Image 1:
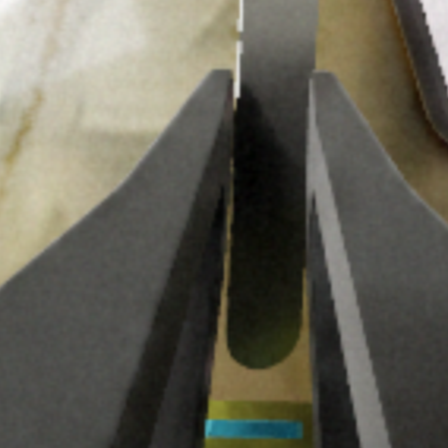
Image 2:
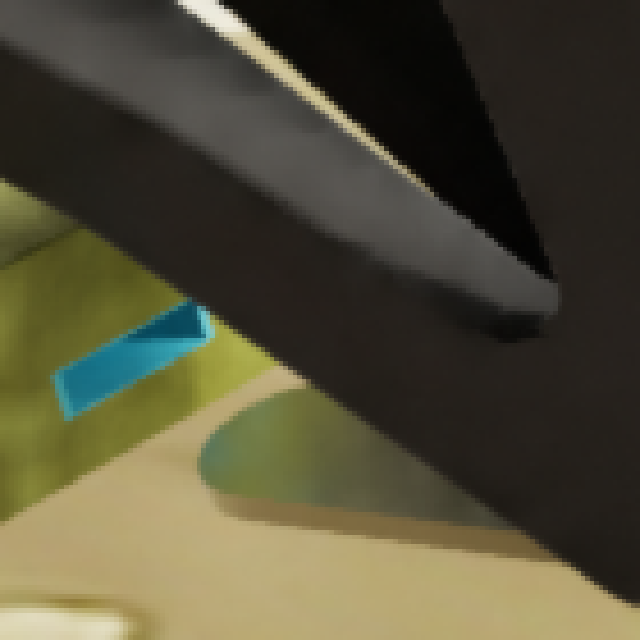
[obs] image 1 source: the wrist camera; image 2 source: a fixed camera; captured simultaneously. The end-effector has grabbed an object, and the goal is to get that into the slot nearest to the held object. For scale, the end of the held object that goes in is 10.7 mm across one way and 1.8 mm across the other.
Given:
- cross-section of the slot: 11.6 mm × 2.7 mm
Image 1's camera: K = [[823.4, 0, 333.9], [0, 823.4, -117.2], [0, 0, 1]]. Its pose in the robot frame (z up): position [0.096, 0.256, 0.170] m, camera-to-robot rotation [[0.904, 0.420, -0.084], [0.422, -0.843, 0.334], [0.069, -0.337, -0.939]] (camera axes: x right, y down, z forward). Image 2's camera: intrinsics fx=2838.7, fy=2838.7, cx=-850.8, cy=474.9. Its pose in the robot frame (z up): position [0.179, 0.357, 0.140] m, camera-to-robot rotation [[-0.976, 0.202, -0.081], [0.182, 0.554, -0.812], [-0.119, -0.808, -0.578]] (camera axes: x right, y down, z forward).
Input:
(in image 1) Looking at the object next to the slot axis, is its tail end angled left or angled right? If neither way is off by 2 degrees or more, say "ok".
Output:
ok

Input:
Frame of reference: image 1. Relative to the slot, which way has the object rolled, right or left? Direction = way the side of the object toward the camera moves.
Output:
Right

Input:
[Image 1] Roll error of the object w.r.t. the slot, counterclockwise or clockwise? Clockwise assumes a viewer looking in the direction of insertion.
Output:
Counterclockwise

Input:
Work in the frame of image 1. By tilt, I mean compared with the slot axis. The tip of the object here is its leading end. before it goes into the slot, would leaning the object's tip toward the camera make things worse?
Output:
yes

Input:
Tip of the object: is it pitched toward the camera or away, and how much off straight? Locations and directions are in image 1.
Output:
Toward, 4°

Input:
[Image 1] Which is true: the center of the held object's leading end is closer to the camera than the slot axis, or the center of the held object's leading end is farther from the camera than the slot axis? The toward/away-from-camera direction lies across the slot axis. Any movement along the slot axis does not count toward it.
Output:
Farther

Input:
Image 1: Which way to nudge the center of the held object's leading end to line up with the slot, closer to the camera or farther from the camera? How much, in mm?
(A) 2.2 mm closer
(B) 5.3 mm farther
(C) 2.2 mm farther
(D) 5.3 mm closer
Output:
D

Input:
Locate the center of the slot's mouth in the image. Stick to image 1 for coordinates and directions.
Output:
(253, 428)

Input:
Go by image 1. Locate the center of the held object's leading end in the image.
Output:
(261, 365)

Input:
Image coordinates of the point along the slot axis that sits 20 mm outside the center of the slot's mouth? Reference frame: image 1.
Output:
(260, 288)

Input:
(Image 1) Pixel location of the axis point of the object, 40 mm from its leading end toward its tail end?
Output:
(274, 81)

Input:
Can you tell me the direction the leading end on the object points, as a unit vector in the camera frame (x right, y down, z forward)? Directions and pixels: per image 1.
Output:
[-0.05, 1.00, 0.03]

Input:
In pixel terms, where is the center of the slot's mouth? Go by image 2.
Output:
(134, 355)

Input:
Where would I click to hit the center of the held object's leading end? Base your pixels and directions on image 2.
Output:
(221, 442)

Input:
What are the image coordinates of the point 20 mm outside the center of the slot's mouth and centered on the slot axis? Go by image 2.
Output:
(419, 352)

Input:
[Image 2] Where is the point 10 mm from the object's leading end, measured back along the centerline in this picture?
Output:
(367, 458)

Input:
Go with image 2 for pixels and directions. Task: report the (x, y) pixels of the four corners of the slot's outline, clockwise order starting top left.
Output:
(60, 372), (194, 298), (206, 339), (72, 414)

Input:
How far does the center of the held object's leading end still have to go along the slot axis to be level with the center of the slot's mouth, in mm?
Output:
5.2 mm

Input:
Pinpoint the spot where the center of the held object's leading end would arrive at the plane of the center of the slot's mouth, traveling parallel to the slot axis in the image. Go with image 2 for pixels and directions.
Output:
(152, 440)

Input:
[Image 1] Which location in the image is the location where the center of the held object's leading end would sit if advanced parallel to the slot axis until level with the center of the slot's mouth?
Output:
(259, 400)
